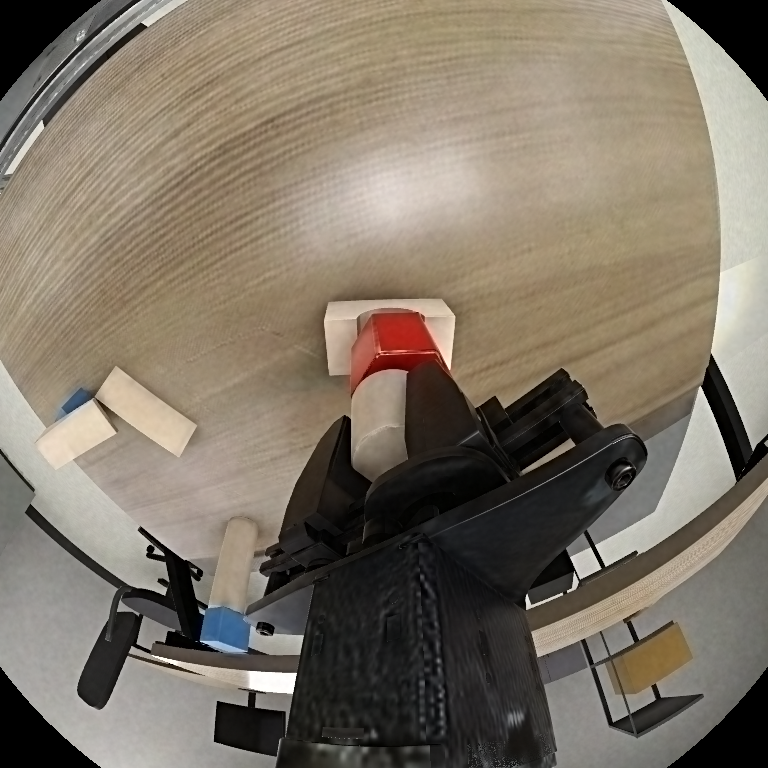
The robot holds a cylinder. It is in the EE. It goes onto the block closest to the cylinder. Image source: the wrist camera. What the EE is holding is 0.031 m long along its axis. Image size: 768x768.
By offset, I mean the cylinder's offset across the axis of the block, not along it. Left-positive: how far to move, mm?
-6 mm

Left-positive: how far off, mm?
6 mm

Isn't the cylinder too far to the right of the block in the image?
No
